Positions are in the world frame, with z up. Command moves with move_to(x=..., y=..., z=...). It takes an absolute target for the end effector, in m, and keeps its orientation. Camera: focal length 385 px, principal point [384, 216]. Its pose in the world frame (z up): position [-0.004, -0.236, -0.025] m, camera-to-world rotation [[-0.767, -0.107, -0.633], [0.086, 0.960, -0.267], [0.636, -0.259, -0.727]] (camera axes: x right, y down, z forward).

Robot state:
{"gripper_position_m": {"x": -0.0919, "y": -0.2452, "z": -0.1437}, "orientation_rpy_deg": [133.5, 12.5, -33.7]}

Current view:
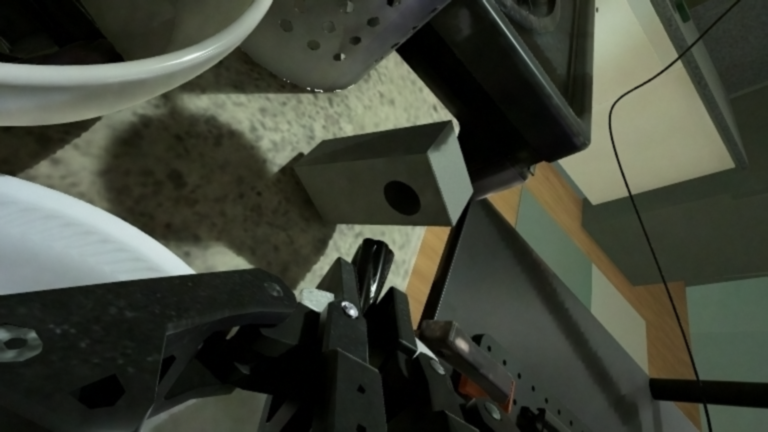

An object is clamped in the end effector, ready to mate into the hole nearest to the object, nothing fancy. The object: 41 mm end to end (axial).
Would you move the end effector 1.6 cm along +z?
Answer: move_to(x=-0.0919, y=-0.2452, z=-0.1277)

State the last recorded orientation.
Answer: [133.5, 12.5, -33.7]
